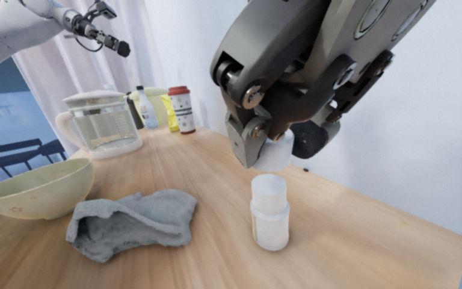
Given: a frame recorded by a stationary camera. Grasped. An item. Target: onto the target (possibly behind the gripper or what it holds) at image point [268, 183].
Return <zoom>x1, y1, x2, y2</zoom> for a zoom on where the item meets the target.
<zoom>220, 140, 320, 240</zoom>
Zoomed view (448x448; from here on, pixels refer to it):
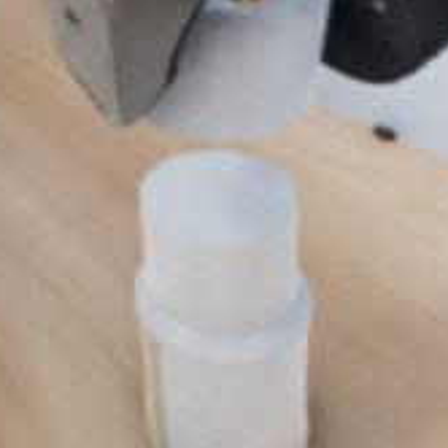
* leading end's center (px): (209, 78)
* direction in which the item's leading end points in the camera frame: [0.06, 0.87, 0.49]
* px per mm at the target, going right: 4.9
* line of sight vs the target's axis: 53.7°
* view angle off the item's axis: 55.6°
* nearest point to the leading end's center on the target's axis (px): (211, 68)
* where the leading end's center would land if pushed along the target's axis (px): (215, 205)

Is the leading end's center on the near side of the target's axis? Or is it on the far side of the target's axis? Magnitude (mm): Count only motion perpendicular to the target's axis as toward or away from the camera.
4 mm to the near side

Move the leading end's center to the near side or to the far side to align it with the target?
far side

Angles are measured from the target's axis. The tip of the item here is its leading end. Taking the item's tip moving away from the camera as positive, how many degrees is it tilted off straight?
7.6°

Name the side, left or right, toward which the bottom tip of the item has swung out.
left

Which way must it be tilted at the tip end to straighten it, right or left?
right
